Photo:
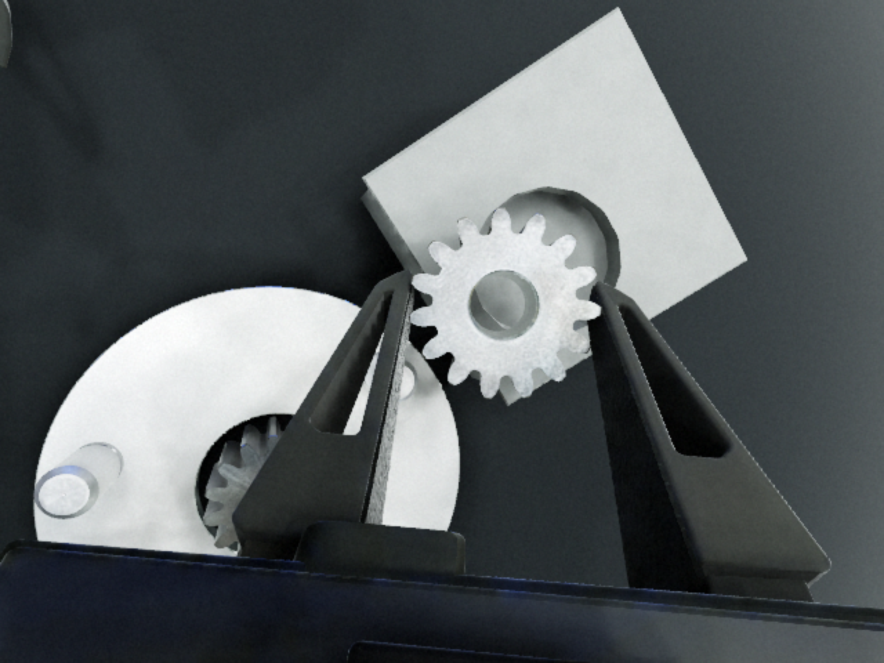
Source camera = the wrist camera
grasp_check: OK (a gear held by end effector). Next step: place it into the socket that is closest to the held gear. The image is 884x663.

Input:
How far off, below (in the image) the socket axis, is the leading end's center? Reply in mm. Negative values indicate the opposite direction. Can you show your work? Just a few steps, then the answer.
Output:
Leading end at [497, 303], socket at [546, 265]
Gap along the axis ≈ 16.8 mm
Pushed straight in, it lands at [489, 297]
Its miss has a component of 32.2 px down in the image
Scale that way ≈ 3.31 px/mm
Offset = 32.2 / 3.31 = 9.7 mm
So: 9.7

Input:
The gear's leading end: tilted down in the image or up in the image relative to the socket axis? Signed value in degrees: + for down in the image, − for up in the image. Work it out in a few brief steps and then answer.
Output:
Leading end at [497, 303]
20 mm back along its center line: [502, 304]
If it were straight, that would be at [509, 314]
The difference has a component of 9.2 px up in the image
At about 4.32 px/mm, that's 9.2 / 4.32 = 2.1 mm
Its back end leans asin(2.1 / 20) = 6° that way, so its leading end points down in the image
So: 6

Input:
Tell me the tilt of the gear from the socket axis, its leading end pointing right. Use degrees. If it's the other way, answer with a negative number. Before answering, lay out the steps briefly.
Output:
Leading end at [497, 303]
20 mm back along its center line: [502, 304]
If it were straight, that would be at [509, 314]
The difference has a component of 6.8 px left
At about 4.34 px/mm, that's 6.8 / 4.34 = 1.6 mm
Its back end leans asin(1.6 / 20) = 5° that way, so its leading end points right
So: 5

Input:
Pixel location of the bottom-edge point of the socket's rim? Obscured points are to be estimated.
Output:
[543, 339]

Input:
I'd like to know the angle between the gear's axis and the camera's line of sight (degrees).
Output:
3°

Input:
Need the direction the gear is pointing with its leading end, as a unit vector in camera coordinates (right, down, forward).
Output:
[0.06, -0.07, 1.00]
